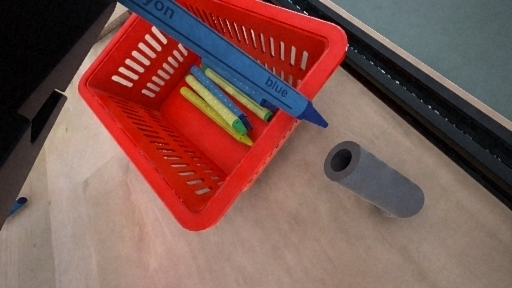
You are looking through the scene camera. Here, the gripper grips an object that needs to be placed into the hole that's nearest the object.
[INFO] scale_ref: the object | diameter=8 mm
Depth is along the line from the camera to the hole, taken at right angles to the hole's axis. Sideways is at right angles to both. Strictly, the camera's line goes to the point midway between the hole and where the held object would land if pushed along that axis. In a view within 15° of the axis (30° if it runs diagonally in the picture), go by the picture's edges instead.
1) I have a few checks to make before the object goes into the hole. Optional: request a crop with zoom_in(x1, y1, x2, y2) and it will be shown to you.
zoom_in(240, 50, 380, 190)
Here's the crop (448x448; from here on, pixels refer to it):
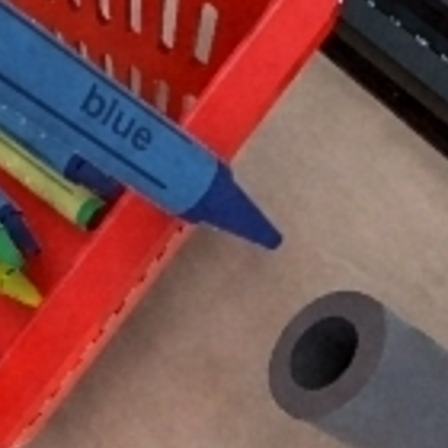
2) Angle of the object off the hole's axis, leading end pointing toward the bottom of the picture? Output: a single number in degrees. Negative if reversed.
0
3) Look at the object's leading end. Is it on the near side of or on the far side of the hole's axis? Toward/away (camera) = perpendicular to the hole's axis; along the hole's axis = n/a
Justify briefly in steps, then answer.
Leading end at (277, 243), hole at (322, 352)
Gap along the axis ≈ 10.1 mm
Pushed straight in, it lands at (336, 283)
Its miss has a component of 30.7 px to the far side
Scale that way ≈ 5.69 px/mm
Offset = 30.7 / 5.69 = 5.4 mm
Final answer: Far side
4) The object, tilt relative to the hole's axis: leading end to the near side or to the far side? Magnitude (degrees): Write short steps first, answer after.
If it were straight, the object would be seen about 57° from end-on
It's seen about 54° from end-on
Its back end leans 57 - 54 = 3° to the near side, so its leading end points to the far side
Final answer: Far side, 3°
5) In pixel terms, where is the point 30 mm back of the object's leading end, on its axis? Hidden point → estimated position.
(72, 101)
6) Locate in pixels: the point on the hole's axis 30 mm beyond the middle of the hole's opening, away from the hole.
(119, 225)
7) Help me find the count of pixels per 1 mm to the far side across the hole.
6.0
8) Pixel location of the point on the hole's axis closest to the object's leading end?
(260, 313)
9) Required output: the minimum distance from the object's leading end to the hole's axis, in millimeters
9.4 mm
